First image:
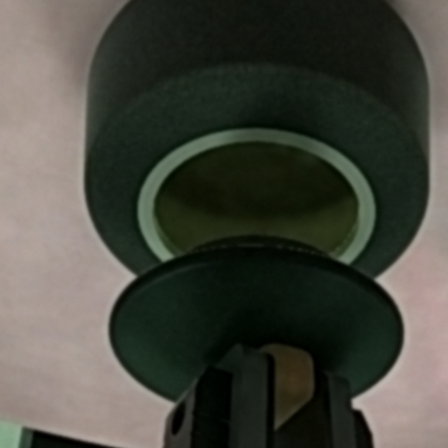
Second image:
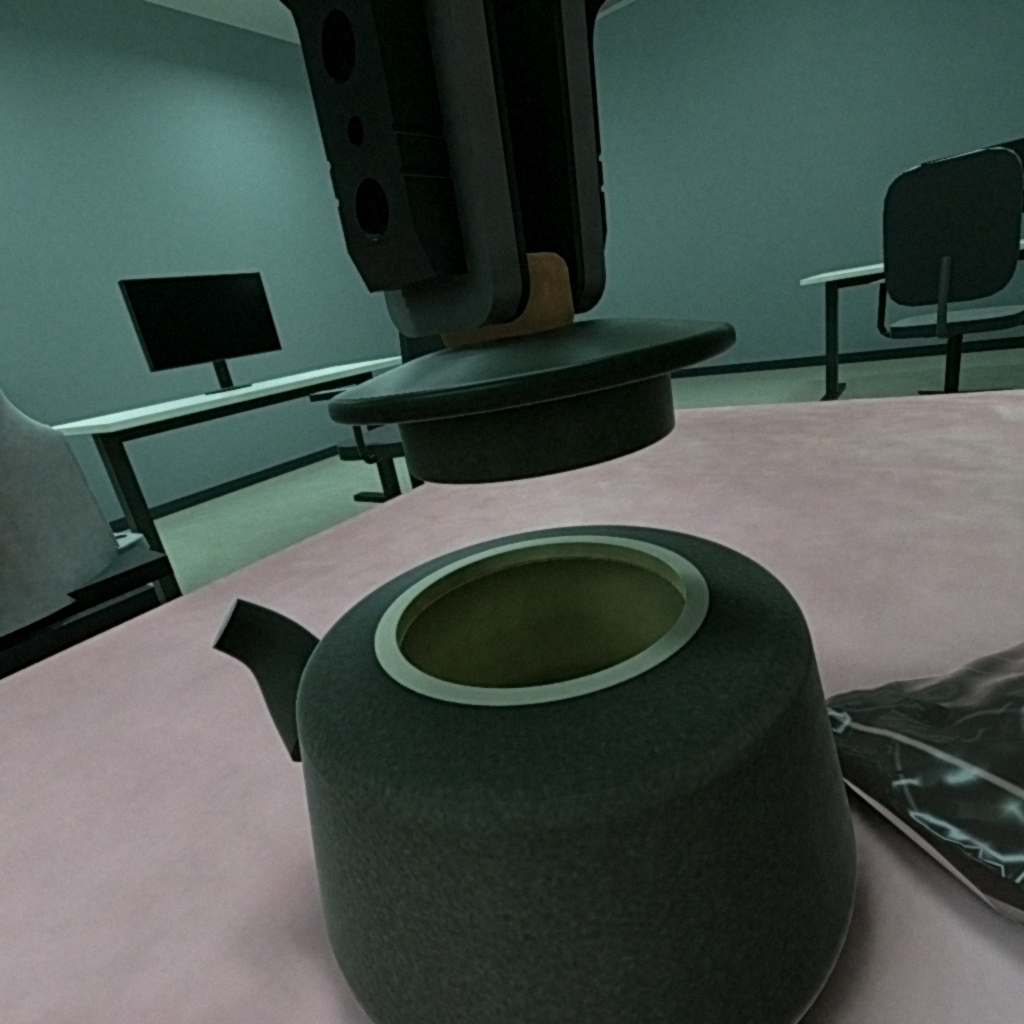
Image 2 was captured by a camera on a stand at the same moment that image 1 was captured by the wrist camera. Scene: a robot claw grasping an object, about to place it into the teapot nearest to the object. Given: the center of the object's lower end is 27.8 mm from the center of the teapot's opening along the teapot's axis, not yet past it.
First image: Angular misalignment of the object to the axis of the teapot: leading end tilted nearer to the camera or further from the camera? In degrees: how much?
1 degree nearer
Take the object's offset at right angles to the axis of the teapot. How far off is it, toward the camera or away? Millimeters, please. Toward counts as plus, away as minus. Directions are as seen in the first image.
+5.1 mm
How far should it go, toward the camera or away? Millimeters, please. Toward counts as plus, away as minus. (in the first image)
-5.1 mm
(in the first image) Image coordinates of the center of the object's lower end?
(256, 299)
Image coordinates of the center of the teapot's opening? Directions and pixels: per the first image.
(256, 221)
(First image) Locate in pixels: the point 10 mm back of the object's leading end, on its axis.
(256, 337)
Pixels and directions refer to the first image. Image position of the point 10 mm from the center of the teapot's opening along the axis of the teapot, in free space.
(256, 252)
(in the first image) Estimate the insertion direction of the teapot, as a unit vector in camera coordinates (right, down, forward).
[-0.06, -0.64, 0.76]
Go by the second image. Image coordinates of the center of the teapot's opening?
(537, 598)
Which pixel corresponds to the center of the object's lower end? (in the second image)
(539, 443)
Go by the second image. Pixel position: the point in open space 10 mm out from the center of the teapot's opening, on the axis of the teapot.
(527, 547)
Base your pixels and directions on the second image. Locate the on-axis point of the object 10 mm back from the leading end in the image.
(528, 380)
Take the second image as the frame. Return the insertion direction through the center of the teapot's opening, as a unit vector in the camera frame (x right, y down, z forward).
[0.17, 0.93, 0.31]
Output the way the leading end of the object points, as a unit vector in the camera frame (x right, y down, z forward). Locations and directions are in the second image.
[0.18, 0.94, 0.30]
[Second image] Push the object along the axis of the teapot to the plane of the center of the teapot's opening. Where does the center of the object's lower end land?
(564, 598)
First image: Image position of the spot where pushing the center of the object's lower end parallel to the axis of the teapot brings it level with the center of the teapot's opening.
(257, 206)
